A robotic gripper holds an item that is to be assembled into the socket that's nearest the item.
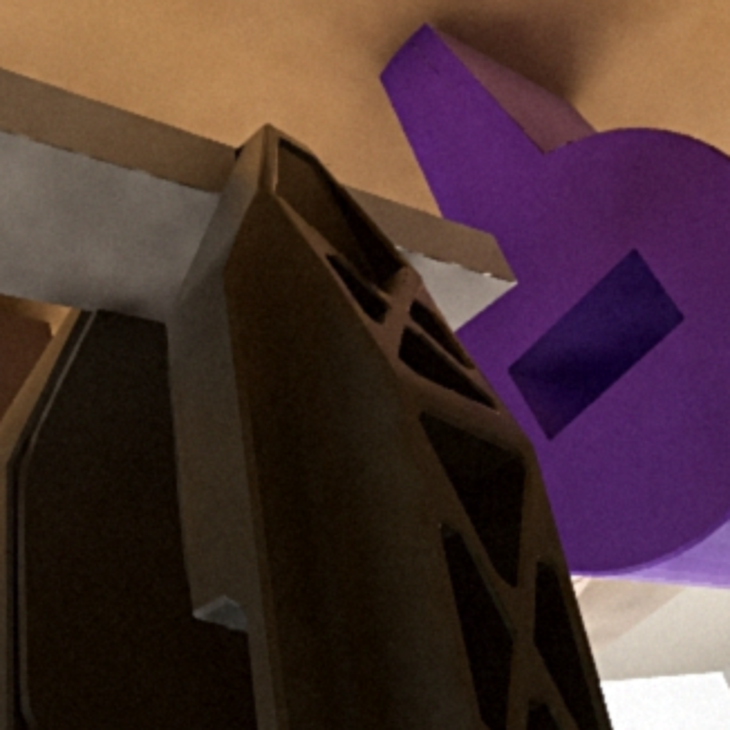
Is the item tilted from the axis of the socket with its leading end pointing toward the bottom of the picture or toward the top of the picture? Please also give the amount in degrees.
1 degree up

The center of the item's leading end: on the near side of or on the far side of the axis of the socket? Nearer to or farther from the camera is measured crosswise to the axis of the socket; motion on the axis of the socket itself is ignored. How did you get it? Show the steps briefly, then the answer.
Leading end at [447, 304], socket at [591, 345]
Gap along the axis ≈ 20.7 mm
Pushed straight in, it lands at [542, 335]
Its miss has a component of 49.8 px to the far side
Scale that way ≈ 5.97 px/mm
Offset = 49.8 / 5.97 = 8.3 mm
Answer: far side

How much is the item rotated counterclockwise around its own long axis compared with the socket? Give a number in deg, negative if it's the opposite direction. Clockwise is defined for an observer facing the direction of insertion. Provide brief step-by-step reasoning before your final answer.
Across its leading end, its midline runs from [392, 348] to [505, 258]
Matched to the socket, that would run from [396, 355] to [501, 251]
So it's rolled about 6° clockwise
Answer: -6

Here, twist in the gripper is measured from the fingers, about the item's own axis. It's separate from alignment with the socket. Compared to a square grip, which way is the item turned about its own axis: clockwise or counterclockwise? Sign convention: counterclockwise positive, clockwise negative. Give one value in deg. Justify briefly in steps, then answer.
Across its leading end, its midline runs from [392, 348] to [505, 258]
Square in the fingers, that would run from [392, 347] to [506, 260]
So it's rolled about 2° counterclockwise
Answer: 2

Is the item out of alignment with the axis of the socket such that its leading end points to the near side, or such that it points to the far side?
far side

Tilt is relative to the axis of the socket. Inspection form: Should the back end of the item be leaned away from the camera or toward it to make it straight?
The back end should be leaned 4° away from the camera.
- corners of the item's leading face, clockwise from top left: [381, 324], [492, 233], [518, 283], [403, 373]
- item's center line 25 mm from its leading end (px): [315, 267]
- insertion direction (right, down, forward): [0.66, 0.19, 0.73]
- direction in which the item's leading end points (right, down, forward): [0.61, 0.15, 0.77]
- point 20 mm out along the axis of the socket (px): [501, 316]
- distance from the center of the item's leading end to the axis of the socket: 8.4 mm
